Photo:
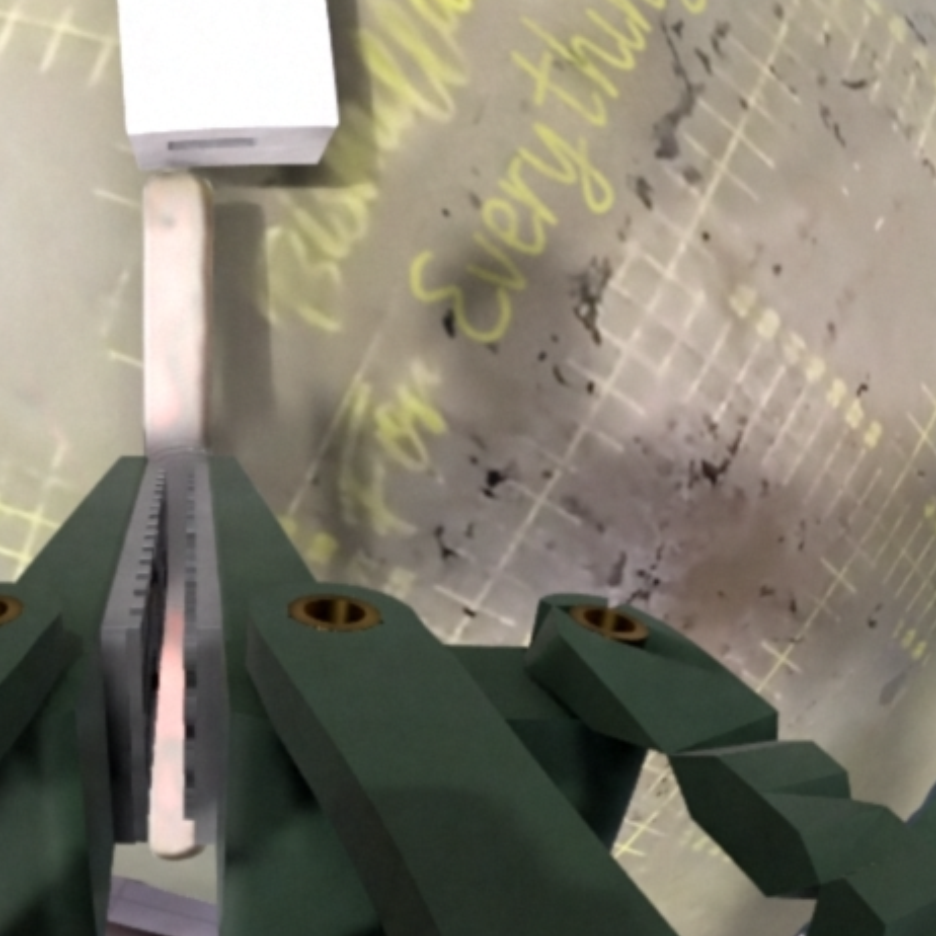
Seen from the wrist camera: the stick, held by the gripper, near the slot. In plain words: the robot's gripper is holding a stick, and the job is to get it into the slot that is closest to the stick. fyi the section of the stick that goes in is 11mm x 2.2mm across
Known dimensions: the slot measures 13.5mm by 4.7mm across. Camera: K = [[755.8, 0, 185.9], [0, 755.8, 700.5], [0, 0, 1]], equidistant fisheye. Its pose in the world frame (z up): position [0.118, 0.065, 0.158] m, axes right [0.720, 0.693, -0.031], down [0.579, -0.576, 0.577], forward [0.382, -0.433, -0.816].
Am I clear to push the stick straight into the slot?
Not yet. Swing the stick's rear end 4° right, pivoting on its leading end. Turn it 10° counterclockwise, as seen from its rear end. Shift the stick 6 mm right and 8 mm closer to the camera. Then push it straight in.

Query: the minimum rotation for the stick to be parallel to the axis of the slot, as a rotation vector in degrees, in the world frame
[0, 1, 4]

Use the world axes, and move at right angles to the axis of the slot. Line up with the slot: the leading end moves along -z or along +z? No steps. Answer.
+z

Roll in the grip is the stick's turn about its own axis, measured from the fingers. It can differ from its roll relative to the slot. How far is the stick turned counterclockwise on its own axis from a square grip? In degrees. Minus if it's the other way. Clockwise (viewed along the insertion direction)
-9
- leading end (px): (178,171)
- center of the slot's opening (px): (212,143)
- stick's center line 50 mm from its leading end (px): (177,469)
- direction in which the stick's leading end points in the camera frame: [0.00, -0.92, -0.40]
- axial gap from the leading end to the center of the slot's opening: 2 mm
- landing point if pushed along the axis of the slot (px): (177,159)
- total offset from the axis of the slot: 9 mm
